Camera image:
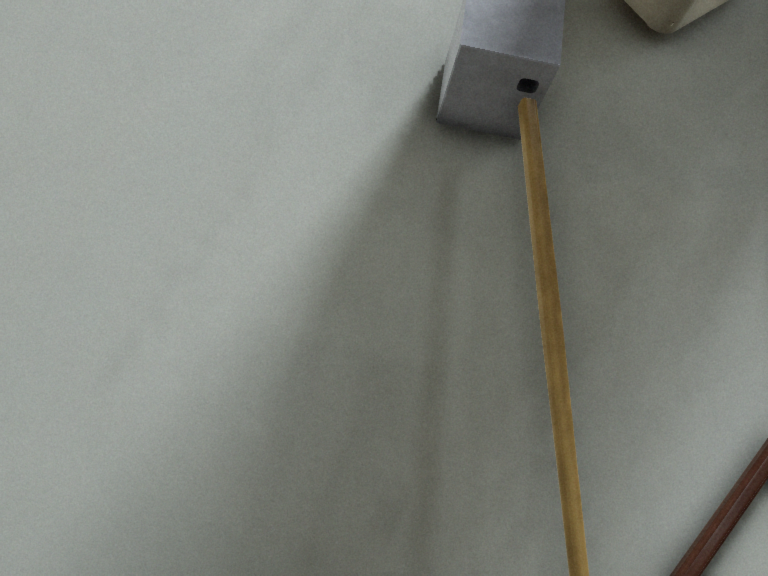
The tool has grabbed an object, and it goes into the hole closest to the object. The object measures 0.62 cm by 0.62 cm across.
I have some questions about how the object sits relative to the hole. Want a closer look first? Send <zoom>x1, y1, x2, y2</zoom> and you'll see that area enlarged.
<zoom>480, 50, 590, 160</zoom>
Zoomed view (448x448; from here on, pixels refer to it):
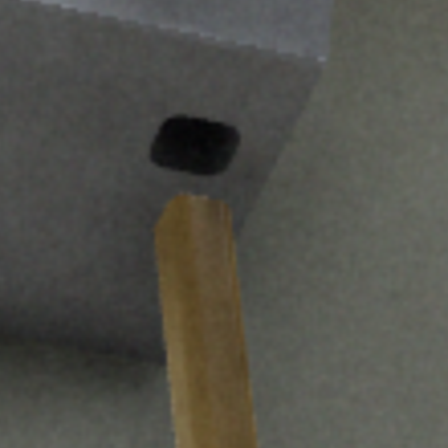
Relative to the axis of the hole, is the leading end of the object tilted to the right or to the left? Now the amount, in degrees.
Left, 9 degrees
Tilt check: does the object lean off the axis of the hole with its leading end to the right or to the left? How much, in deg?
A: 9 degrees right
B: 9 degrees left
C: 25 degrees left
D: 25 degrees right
B
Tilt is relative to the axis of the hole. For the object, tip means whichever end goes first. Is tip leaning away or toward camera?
away
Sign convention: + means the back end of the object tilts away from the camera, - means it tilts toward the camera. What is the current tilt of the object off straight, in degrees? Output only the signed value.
-4
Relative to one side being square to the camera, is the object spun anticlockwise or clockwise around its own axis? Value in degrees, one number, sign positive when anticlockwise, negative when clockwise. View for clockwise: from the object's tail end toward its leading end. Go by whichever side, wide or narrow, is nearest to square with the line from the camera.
-26
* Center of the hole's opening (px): (194, 146)
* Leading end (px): (191, 214)
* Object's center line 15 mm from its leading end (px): (204, 337)
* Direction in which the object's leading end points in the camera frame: [0.01, -0.88, 0.48]
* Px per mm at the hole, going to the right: 10.6
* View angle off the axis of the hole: 50 degrees
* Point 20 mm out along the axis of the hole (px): (178, 317)
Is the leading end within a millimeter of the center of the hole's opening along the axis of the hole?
No
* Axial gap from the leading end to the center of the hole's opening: 8.5 mm
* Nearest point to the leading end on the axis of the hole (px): (187, 218)
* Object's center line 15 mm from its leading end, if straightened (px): (178, 345)
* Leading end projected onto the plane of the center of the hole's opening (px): (197, 142)
